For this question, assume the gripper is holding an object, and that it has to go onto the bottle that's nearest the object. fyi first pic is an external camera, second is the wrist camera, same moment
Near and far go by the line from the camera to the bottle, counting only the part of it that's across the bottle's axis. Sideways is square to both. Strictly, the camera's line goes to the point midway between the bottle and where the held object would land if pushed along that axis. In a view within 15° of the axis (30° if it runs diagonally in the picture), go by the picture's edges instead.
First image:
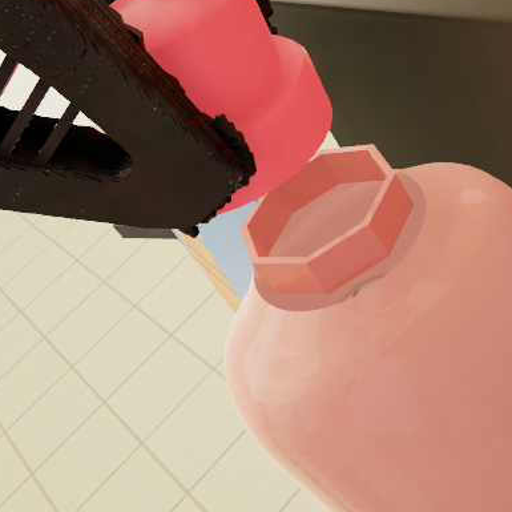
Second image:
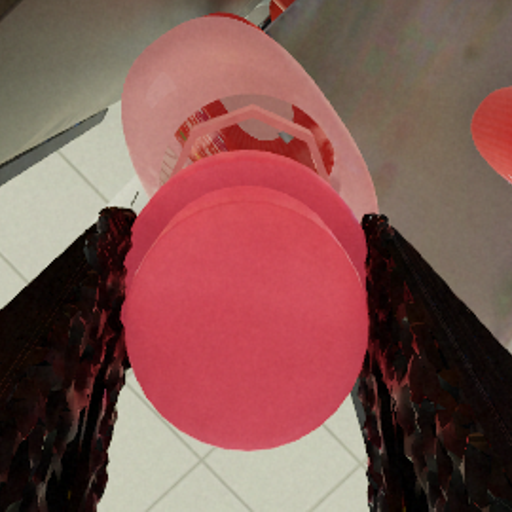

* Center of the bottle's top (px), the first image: [315, 201]
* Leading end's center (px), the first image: [230, 145]
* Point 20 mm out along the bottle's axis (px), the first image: [257, 114]
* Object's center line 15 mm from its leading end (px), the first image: [191, 71]
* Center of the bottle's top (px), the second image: [249, 194]
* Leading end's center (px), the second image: [246, 269]
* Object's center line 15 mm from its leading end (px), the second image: [246, 296]
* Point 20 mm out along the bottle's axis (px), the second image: [250, 228]
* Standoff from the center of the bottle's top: 16.3 mm
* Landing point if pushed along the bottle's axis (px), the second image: [246, 236]
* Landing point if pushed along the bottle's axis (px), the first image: [277, 213]
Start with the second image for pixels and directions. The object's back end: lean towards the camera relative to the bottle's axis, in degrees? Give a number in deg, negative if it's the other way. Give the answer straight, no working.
7
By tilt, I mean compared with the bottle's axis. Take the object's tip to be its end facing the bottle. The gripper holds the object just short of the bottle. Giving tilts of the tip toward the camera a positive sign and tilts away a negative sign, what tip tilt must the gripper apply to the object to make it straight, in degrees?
+7°
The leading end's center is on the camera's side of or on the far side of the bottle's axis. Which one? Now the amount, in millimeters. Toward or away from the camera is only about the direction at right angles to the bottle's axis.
7.5 mm to the far side
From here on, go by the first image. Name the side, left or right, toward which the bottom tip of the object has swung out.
left
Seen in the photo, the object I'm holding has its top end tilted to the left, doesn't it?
No
